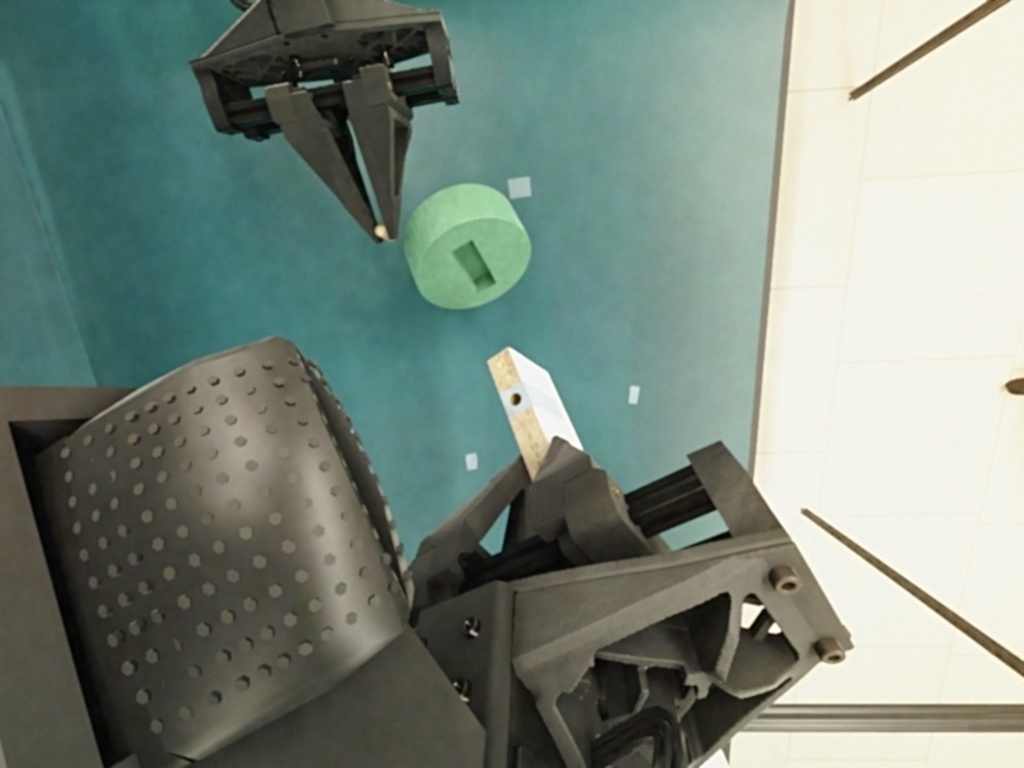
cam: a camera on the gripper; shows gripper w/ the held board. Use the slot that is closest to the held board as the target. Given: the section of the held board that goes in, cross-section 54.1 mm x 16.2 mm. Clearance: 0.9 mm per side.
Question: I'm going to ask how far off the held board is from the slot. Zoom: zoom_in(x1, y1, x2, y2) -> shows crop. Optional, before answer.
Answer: zoom_in(330, 240, 640, 550)
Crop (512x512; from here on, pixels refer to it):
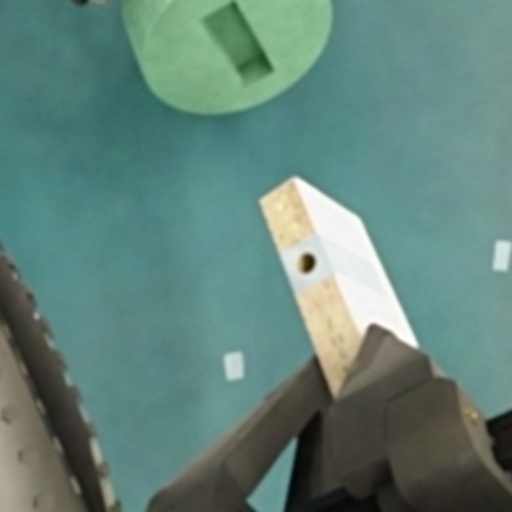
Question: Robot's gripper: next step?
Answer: Swing the held board's tail end 4 deg away from the viewer, pivoting on its leading end. Twist it 14 deg clockwise, as seen from its tail end. Move the held board 1.7 mm away from the viewer. Then push it straight in.
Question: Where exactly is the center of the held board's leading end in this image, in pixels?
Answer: (313, 210)
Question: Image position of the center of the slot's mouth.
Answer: (240, 47)
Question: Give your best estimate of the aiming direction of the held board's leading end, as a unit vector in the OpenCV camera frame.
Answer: [-0.33, -0.82, 0.46]
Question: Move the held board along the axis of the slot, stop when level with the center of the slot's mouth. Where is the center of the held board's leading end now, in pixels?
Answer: (238, 45)
